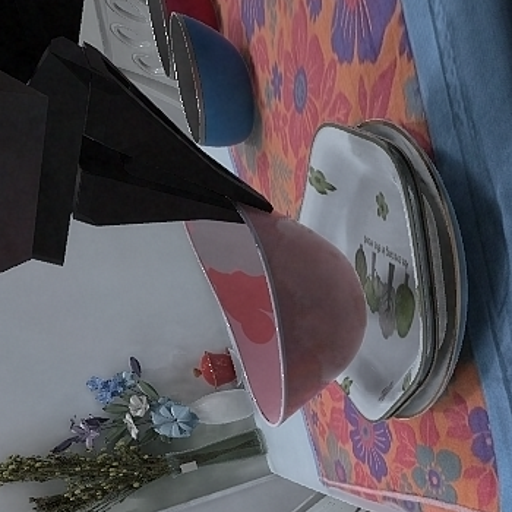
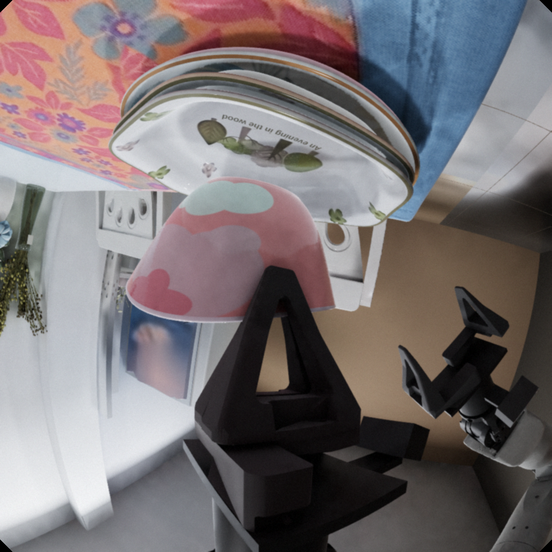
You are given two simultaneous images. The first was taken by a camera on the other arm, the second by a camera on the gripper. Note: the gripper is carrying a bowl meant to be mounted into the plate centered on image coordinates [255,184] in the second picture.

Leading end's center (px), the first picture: (344, 304)
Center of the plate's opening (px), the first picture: (348, 288)
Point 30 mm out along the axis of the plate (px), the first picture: (306, 290)
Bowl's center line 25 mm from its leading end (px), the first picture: (310, 307)
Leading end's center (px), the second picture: (254, 193)
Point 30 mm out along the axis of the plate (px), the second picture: (245, 227)
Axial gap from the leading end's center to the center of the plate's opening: 3.6 mm
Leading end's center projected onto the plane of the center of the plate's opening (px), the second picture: (255, 189)
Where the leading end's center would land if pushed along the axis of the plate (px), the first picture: (349, 304)
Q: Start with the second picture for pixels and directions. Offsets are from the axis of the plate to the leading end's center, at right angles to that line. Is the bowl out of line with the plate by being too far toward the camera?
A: No
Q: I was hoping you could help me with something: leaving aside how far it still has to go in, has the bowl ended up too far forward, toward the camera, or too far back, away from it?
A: back
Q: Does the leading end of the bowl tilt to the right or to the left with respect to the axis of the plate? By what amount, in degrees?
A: 1° left
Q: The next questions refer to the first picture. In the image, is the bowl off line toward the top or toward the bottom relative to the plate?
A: Toward the bottom
